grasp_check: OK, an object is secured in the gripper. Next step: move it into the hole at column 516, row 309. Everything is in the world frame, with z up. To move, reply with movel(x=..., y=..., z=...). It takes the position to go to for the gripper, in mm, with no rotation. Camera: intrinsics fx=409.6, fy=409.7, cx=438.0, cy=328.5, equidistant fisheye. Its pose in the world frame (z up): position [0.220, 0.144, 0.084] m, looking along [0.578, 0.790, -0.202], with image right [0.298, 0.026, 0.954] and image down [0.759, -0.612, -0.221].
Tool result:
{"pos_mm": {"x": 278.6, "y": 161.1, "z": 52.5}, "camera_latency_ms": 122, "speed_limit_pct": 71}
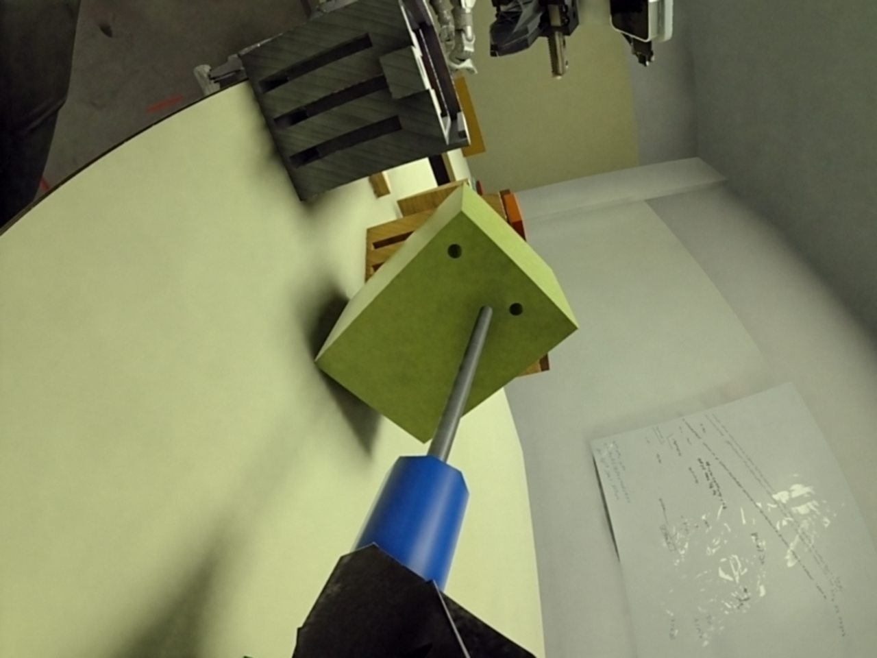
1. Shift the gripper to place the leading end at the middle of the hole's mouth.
movel(x=283.0, y=163.2, z=62.4)
